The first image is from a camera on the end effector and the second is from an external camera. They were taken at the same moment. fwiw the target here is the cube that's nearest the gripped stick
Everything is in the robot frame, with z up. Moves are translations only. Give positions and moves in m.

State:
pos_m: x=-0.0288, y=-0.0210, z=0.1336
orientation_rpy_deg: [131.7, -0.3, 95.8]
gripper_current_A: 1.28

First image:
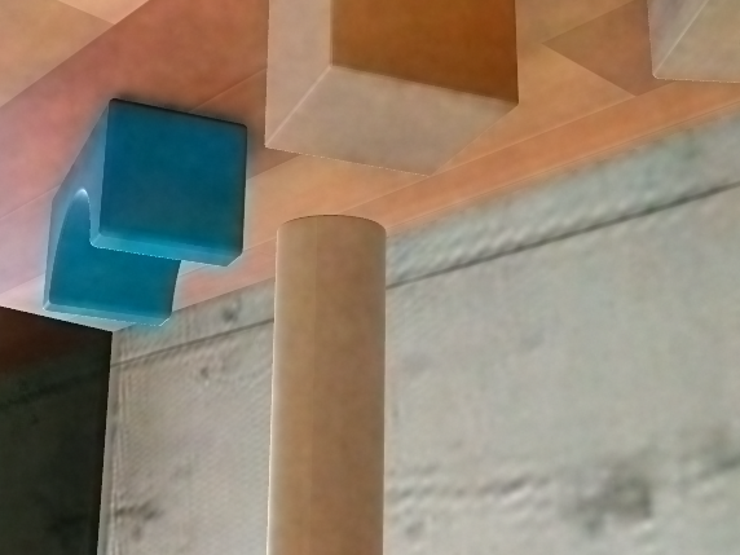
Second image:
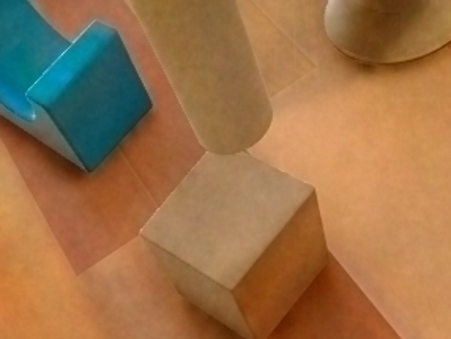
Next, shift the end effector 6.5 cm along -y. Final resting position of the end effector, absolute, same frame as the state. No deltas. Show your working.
Now at x=-0.0288, y=-0.0210, z=0.1336
Move by x=0.0000, y=-0.0650, z=0.0000
x: -0.0288 + 0.0000 = -0.0288
y: -0.0210 - 0.0650 = -0.0860
z: 0.1336 + 0.0000 = 0.1336
So: x=-0.0288, y=-0.0860, z=0.1336
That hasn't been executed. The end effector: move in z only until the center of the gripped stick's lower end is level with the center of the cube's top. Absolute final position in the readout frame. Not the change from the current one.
x=-0.0288, y=-0.0210, z=0.1154
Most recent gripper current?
1.28 A
